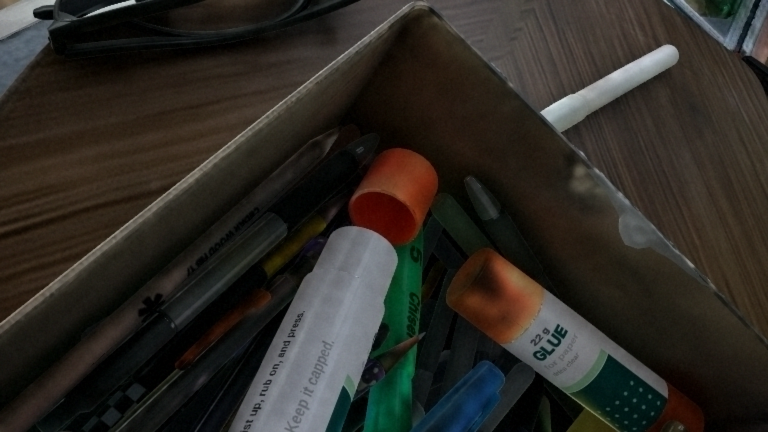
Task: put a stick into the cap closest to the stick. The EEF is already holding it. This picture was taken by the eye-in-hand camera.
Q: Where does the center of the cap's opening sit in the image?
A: (383, 218)

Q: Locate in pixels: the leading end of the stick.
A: (362, 252)

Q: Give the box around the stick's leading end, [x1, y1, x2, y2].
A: [328, 226, 397, 277]

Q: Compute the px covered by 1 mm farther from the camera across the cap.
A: 1.9

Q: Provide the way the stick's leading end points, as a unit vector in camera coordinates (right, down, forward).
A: [0.29, -0.68, 0.67]

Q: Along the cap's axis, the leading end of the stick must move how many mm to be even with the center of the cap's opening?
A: 22 mm

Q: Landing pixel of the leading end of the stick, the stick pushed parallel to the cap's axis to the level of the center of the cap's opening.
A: (386, 208)

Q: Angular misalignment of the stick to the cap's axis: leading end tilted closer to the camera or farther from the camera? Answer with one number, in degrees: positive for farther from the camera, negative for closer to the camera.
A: -1

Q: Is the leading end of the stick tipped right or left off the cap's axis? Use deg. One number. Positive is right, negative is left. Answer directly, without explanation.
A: -4

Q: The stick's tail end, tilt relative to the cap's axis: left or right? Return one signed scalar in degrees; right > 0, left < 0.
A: 4

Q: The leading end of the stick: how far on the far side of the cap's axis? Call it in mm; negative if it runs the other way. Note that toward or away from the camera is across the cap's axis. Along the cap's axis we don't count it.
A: -5

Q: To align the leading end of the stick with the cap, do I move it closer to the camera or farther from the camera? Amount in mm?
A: farther, 5 mm
